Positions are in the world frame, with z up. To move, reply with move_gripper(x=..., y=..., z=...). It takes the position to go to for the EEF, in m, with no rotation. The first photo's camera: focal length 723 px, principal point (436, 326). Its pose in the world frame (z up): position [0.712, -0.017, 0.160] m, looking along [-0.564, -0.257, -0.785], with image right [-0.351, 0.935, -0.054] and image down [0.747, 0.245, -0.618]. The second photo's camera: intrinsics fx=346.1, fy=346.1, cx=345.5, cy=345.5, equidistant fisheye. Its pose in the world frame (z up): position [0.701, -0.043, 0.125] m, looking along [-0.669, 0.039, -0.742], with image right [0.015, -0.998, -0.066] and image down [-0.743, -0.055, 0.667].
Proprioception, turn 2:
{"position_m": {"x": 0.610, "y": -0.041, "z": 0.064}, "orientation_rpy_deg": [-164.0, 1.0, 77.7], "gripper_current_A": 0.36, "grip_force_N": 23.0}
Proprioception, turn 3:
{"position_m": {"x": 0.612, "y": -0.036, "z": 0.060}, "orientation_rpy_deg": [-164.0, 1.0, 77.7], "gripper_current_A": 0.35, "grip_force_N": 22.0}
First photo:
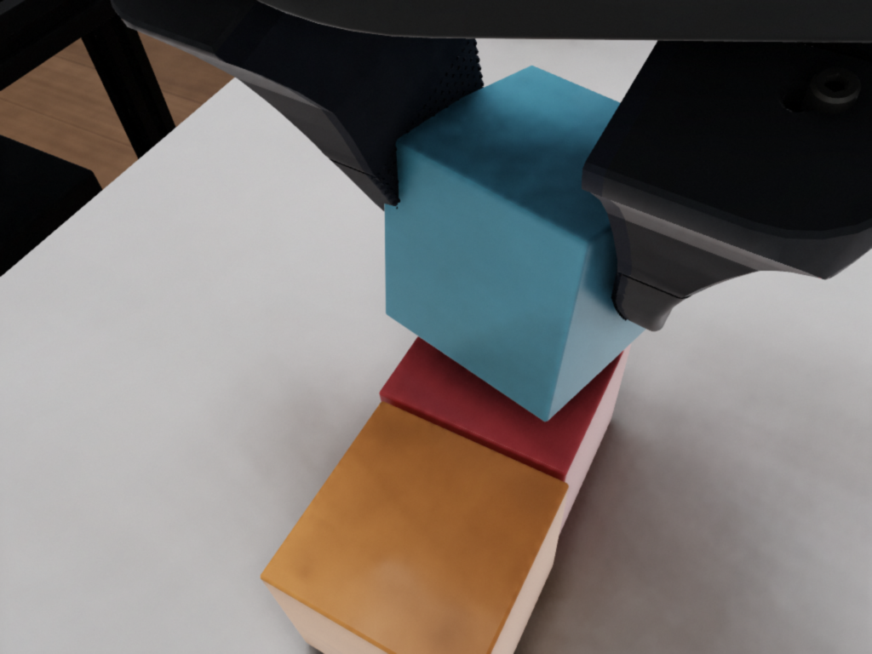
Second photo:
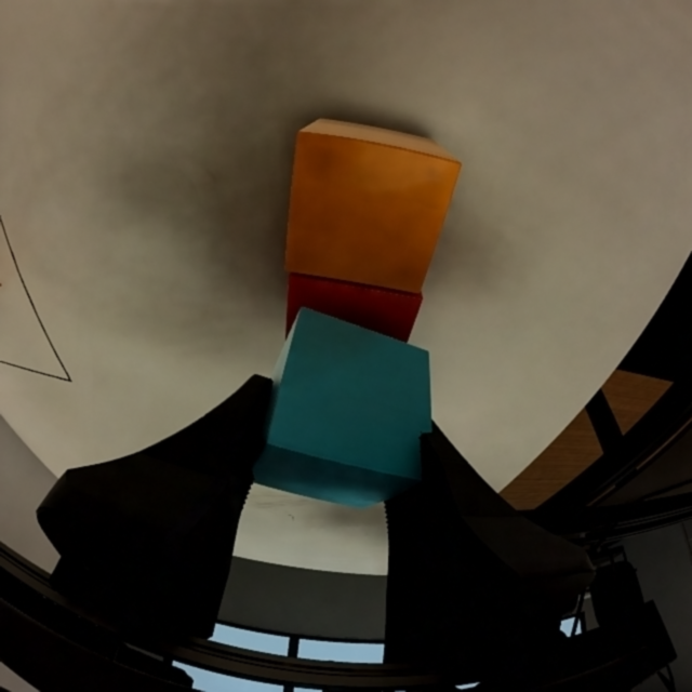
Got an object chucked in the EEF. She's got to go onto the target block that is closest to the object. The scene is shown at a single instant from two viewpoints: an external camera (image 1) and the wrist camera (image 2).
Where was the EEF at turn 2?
{"x": 0.610, "y": -0.041, "z": 0.064}
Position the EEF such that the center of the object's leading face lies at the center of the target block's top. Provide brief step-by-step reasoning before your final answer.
Now at {"x": 0.612, "y": -0.036, "z": 0.060}
Move by {"x": 0.006, "y": -0.001, "z": -0.006}
x: 0.612 + 0.006 = 0.618
y: -0.036 - 0.001 = -0.037
z: 0.060 - 0.006 = 0.054
So: move_gripper(x=0.618, y=-0.037, z=0.054)
